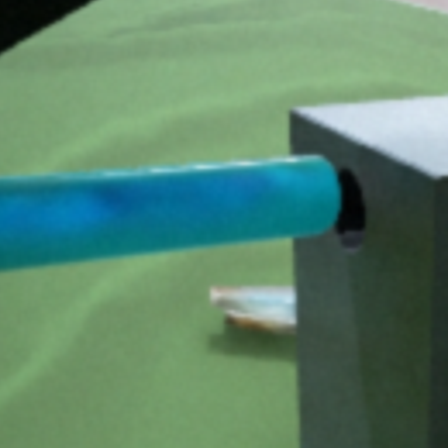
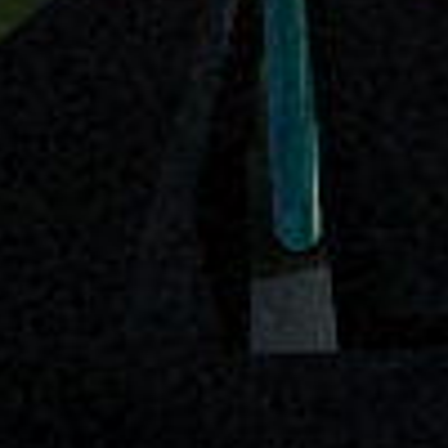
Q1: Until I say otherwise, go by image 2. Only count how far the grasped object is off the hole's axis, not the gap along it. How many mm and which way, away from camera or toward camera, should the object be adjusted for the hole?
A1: 2.6 mm away from the camera.

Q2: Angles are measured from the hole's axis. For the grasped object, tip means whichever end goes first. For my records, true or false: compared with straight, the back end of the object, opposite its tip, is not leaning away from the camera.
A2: True

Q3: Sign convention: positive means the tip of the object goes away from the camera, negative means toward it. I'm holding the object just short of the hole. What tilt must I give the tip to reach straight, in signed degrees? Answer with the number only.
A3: -2
